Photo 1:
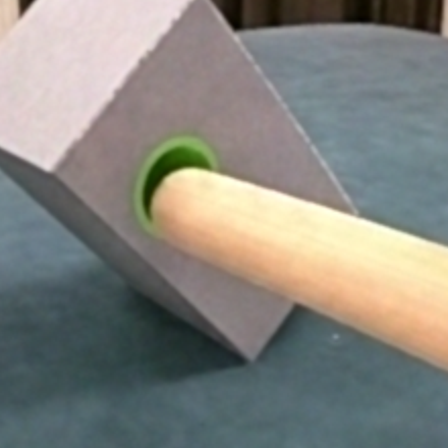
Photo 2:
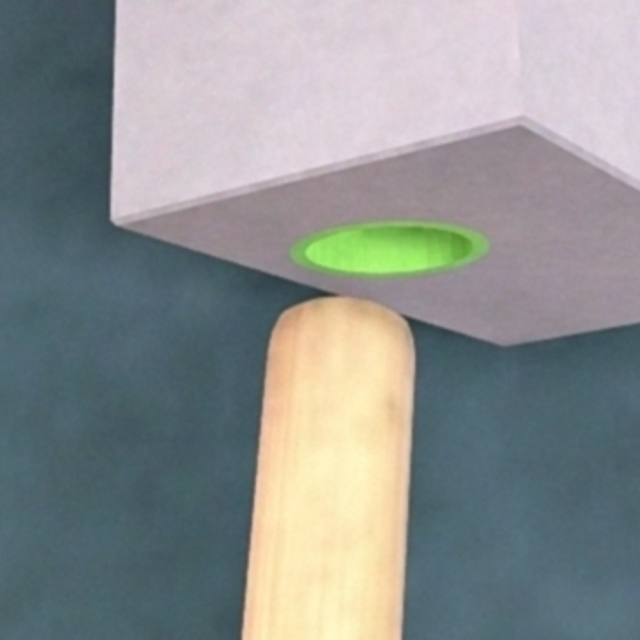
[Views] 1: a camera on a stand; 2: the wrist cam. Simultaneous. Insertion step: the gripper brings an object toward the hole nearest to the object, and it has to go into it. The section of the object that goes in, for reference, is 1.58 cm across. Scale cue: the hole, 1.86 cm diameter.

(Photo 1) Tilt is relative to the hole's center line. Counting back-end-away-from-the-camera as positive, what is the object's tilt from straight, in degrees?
-10 degrees
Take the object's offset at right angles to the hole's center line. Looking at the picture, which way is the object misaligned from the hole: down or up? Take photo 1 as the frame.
Down
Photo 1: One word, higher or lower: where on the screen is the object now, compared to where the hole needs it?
lower
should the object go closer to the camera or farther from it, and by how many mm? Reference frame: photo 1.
farther from the camera, 4.3 mm
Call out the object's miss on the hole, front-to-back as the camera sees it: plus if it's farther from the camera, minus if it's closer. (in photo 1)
-4.3 mm
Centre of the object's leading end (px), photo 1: (178, 204)
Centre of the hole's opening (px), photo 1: (178, 189)
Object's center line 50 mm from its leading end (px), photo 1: (349, 266)
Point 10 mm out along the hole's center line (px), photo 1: (209, 203)
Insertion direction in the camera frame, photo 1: [-0.54, -0.33, 0.77]
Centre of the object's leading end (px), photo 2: (345, 312)
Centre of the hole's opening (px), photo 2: (390, 250)
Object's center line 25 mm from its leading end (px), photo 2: (326, 547)
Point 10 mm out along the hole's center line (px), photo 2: (393, 341)
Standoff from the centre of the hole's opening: 6.8 mm
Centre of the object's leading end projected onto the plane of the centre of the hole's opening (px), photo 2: (343, 251)
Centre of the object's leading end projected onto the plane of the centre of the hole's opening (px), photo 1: (158, 195)
